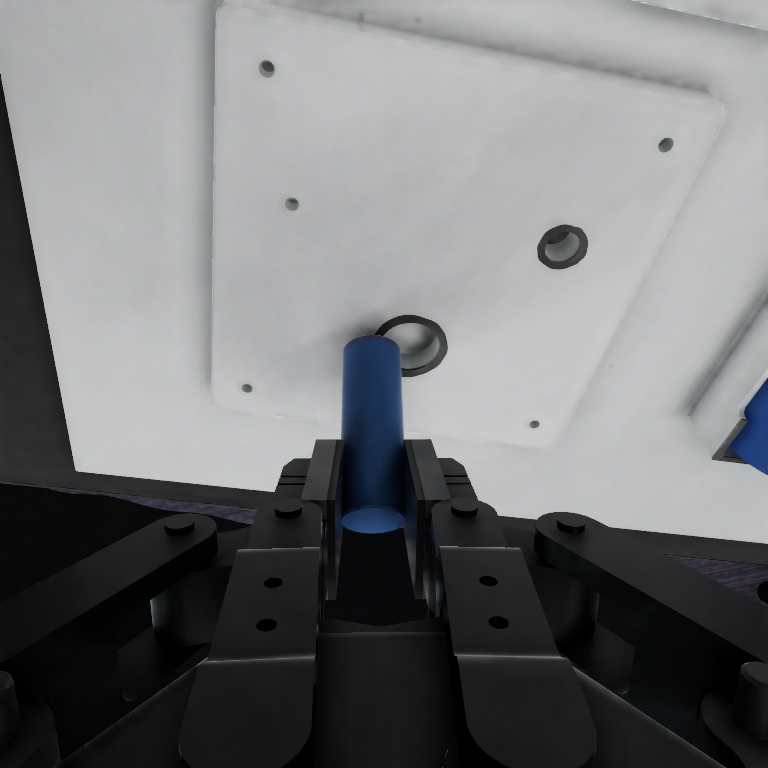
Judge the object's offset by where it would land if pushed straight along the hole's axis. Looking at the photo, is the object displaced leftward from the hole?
Yes

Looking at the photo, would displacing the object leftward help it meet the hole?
No

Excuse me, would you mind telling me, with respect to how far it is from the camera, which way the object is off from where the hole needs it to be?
Too near the camera

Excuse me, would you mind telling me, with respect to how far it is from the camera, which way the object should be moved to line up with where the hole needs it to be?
Farther from the camera

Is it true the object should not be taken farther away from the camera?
No

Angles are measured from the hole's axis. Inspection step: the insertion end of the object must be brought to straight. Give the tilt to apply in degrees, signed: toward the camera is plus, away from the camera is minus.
-15°

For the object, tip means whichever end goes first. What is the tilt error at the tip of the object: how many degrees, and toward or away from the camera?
15° toward the camera

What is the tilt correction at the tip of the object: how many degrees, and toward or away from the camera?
15° away from the camera
